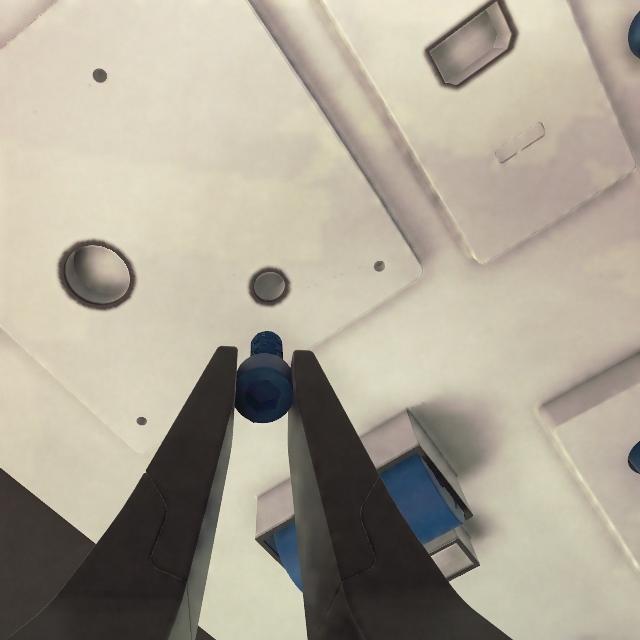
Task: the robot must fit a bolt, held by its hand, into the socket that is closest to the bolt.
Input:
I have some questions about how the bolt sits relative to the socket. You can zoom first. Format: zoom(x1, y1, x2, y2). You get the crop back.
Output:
zoom(160, 200, 400, 440)
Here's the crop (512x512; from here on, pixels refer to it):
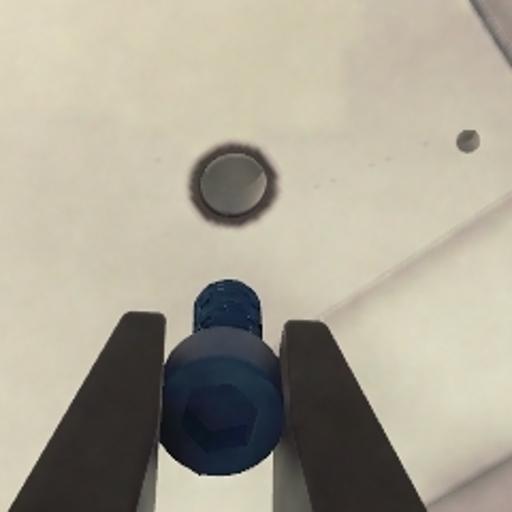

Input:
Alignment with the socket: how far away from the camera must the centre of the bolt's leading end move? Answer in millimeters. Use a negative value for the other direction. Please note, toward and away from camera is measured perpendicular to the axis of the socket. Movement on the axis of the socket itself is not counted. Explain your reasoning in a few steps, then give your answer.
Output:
Leading end at (227, 309), socket at (233, 186)
Gap along the axis ≈ 30.7 mm
Pushed straight in, it lands at (231, 205)
Its miss has a component of 19.2 px further from the camera
Scale that way ≈ 6.68 px/mm
Offset = 19.2 / 6.68 = 2.9 mm
So: -2.9

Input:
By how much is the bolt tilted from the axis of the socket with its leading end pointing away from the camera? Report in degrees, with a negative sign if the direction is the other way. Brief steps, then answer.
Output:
If it were straight, the bolt would be seen about 28° from end-on
It's seen about 21° from end-on
Its back end leans 28 - 21 = 7° nearer to the camera, so its leading end points further from the camera
So: 7

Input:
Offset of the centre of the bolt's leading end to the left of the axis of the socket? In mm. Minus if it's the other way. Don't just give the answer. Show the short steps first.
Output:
Leading end at (227, 309), socket at (233, 186)
Gap along the axis ≈ 30.7 mm
Pushed straight in, it lands at (231, 205)
Its miss has a component of 0.6 px to the left
Scale that way ≈ 7.27 px/mm
Offset = 0.6 / 7.27 = 0.1 mm
So: 0.1

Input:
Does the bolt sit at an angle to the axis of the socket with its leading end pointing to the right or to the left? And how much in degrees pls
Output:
0°
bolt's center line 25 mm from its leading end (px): (222, 403)
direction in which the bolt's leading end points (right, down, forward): [-0.07, -0.32, 0.94]
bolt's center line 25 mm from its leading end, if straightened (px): (222, 430)
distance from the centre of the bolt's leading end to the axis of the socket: 2.9 mm
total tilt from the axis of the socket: 7°
